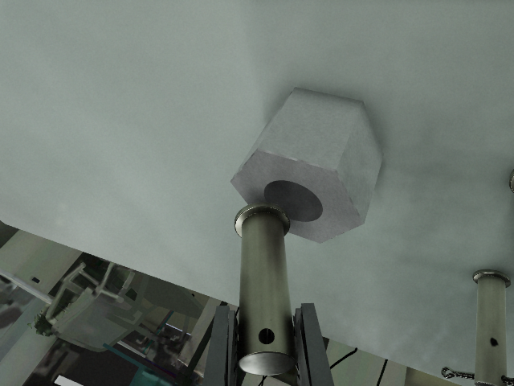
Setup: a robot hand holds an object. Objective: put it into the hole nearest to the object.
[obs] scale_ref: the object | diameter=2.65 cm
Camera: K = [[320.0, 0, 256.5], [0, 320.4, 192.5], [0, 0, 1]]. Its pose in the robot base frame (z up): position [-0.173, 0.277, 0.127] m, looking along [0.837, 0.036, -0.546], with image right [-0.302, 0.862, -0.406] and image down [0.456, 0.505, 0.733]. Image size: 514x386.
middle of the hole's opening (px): (292, 202)
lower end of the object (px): (262, 221)
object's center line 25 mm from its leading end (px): (263, 264)
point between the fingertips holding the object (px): (265, 319)
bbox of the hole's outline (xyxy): [263, 180, 322, 221]
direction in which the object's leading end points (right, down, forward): [-0.01, -0.66, 0.76]
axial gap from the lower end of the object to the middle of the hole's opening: 0.0072 m
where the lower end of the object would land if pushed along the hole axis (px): (268, 210)

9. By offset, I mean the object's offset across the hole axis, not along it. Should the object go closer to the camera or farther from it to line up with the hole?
Closer

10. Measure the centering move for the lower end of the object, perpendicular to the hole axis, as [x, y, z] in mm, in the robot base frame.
[-16.5, 6.4, 0.0]

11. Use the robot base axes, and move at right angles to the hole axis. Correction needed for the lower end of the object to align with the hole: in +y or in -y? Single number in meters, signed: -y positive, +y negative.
-0.0064

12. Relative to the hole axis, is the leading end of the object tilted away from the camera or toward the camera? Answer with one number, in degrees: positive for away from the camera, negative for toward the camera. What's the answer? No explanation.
18

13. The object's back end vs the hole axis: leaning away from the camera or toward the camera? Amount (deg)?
toward, 18°

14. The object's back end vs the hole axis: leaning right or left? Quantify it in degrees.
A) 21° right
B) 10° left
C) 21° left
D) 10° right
A

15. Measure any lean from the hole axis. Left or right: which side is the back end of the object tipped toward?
Right

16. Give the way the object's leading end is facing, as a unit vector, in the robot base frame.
[0.34, -0.32, -0.89]
